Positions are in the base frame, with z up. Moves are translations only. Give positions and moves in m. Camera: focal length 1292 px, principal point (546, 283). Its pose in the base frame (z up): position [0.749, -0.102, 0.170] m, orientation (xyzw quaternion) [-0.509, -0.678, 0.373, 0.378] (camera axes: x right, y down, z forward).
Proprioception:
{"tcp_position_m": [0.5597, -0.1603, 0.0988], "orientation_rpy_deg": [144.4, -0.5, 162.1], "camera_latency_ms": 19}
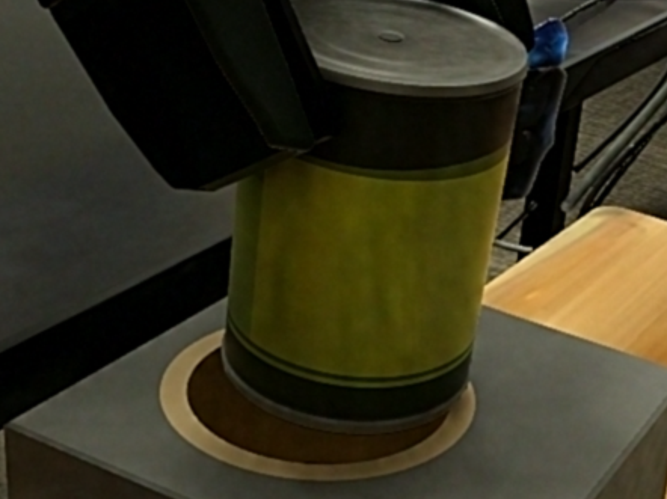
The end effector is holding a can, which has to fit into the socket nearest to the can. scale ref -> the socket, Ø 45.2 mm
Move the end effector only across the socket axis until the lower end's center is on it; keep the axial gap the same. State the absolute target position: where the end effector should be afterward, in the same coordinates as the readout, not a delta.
[0.5655, -0.1628, 0.0988]
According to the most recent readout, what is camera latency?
19 ms
